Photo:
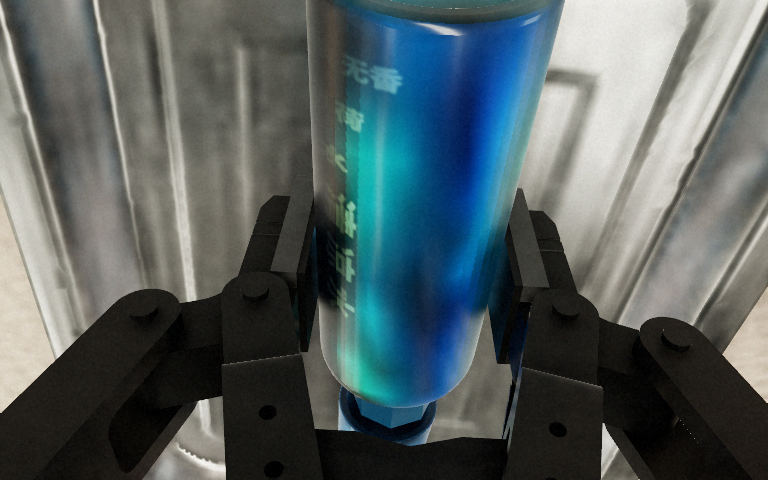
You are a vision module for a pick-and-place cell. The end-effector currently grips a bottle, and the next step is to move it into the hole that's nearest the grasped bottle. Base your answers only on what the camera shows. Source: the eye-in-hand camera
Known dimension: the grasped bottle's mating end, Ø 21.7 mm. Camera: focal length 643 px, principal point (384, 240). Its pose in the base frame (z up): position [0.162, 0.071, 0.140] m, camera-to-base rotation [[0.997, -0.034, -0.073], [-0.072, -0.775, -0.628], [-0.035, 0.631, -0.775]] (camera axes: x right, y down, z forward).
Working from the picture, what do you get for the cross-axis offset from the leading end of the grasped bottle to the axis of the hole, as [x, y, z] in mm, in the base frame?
[-0.6, 0.1, -1.7]

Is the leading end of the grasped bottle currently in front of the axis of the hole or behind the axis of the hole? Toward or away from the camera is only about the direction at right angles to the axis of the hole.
In front

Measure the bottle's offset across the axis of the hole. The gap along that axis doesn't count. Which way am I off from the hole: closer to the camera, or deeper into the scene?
Closer to the camera.

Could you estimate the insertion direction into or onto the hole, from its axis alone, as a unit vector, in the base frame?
[-0.18, -0.98, 0.00]

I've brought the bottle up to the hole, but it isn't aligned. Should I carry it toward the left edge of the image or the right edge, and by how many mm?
The left edge, 1 mm

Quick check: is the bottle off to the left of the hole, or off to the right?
It's off to the right.

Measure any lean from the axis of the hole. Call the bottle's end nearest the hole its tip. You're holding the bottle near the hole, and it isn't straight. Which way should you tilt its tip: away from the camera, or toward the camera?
toward

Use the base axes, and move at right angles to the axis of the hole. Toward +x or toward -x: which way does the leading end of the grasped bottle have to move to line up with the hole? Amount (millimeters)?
-x, 1 mm

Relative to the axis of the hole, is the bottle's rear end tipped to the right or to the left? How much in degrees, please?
Left, 2 degrees

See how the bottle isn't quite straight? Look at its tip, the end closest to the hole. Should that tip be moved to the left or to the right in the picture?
Left

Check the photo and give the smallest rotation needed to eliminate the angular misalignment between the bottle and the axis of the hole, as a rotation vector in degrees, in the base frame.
[-6, 1, -3]

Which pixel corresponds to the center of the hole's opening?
(388, 399)

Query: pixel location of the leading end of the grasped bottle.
(392, 390)

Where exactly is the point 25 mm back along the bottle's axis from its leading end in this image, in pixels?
(397, 339)

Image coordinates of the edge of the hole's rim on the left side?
(346, 391)

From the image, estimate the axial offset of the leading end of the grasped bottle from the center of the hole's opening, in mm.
6 mm
